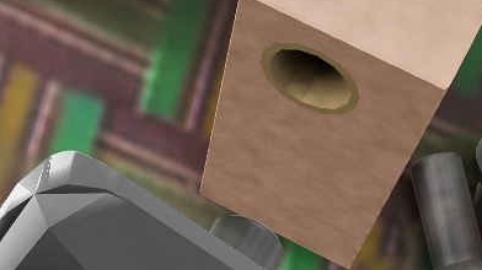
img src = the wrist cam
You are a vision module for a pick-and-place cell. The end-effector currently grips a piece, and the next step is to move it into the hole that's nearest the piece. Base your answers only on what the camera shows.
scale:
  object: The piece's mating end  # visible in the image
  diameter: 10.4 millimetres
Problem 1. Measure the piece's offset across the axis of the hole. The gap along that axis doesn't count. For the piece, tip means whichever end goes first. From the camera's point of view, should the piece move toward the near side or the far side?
Toward the far side.
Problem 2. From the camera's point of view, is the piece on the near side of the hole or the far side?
The near side.
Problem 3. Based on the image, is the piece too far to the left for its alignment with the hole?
No
